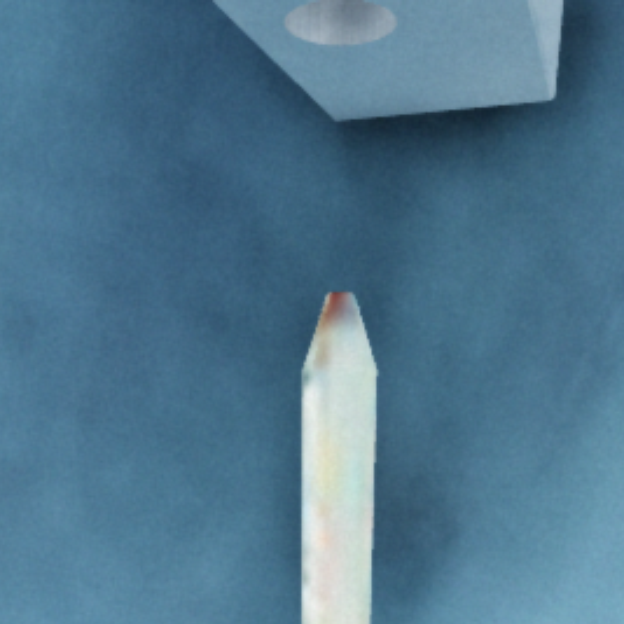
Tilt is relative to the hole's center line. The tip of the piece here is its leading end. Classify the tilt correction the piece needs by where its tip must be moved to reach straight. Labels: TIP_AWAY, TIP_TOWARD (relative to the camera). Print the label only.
TIP_TOWARD
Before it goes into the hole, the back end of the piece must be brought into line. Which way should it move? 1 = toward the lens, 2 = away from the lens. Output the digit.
2
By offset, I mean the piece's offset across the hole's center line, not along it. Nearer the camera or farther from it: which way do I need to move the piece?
Nearer the camera.
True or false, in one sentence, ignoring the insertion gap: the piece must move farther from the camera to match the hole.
False, it must not move farther from the camera.
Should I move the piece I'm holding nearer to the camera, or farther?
I should move it nearer.
